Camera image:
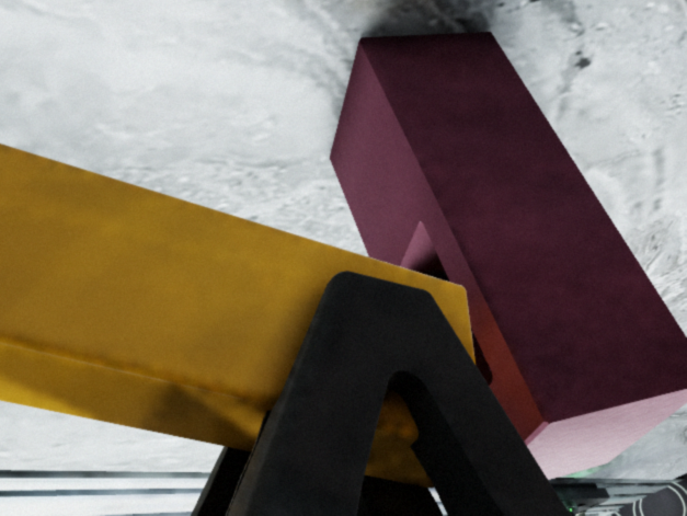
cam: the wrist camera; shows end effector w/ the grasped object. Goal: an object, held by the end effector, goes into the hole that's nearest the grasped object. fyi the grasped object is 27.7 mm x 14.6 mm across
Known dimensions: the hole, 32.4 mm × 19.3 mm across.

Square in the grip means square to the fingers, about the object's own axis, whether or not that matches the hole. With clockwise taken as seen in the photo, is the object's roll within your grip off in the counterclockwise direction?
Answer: Yes

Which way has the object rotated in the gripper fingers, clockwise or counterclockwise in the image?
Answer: Counterclockwise

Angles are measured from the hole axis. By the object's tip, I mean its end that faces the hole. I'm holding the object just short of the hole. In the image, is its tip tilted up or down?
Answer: Down

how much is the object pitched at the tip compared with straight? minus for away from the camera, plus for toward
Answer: -6°

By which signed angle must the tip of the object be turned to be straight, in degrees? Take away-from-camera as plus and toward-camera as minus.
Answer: -6°

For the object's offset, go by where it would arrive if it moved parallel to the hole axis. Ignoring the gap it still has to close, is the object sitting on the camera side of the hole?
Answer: Yes

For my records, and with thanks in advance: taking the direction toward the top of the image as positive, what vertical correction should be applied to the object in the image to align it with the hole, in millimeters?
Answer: +10.2 mm

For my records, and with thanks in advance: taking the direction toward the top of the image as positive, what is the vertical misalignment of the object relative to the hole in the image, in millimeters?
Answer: -10.2 mm

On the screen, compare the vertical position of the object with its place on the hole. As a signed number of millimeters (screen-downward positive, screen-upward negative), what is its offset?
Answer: +10.2 mm
